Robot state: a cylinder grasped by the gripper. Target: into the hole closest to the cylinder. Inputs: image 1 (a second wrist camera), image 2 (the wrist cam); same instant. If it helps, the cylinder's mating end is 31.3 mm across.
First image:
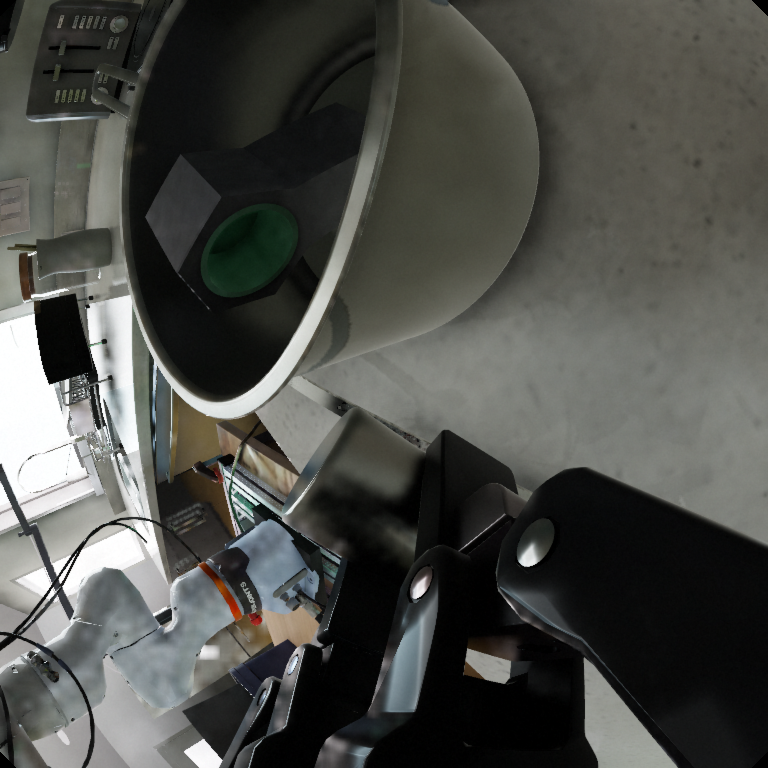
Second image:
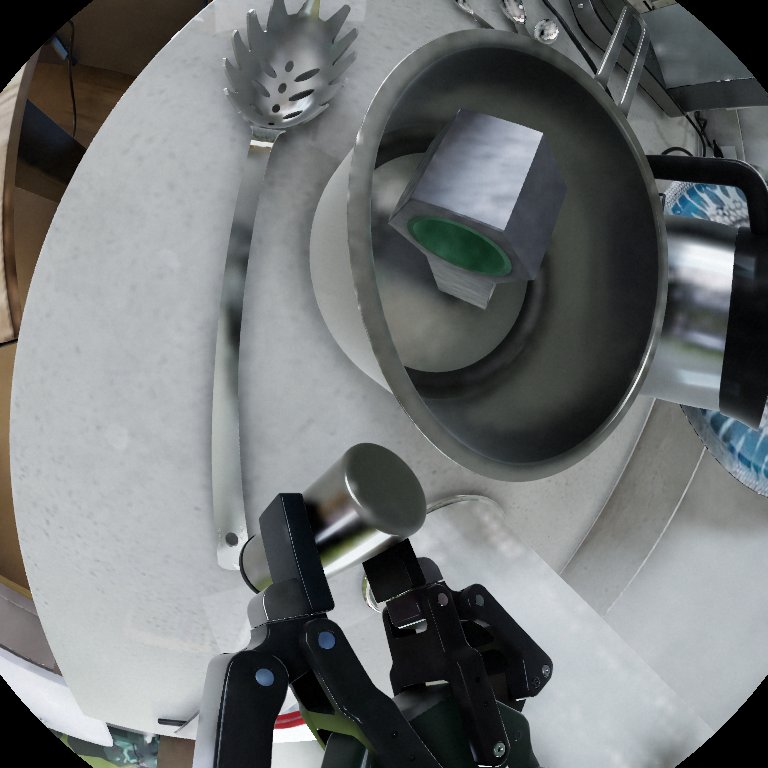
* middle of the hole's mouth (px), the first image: (251, 253)
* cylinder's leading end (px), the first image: (315, 460)
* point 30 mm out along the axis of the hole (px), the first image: (294, 301)
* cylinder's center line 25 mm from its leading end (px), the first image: (403, 516)
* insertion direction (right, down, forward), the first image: [-0.65, -0.71, 0.28]
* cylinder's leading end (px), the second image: (390, 485)
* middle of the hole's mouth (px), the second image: (458, 248)
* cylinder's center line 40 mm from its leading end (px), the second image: (318, 536)
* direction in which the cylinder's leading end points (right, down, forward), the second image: [0.63, -0.65, -0.43]
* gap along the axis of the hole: 78.5 mm
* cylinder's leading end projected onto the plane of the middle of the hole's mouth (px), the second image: (506, 237)
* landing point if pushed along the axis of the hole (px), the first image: (180, 266)
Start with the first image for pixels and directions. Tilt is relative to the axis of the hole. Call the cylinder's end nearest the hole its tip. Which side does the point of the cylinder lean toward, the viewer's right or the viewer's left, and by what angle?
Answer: The viewer's left, 15°
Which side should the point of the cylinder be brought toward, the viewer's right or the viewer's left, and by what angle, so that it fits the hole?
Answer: The viewer's right, 15°
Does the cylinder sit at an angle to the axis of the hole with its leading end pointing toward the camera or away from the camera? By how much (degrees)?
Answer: toward, 23°
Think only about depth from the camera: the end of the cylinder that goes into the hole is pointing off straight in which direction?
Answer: Toward the camera
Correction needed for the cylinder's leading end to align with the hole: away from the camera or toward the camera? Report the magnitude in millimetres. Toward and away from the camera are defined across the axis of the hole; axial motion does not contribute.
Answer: away, 16.6 mm
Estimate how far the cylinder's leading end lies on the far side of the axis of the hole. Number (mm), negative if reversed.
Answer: -16.6
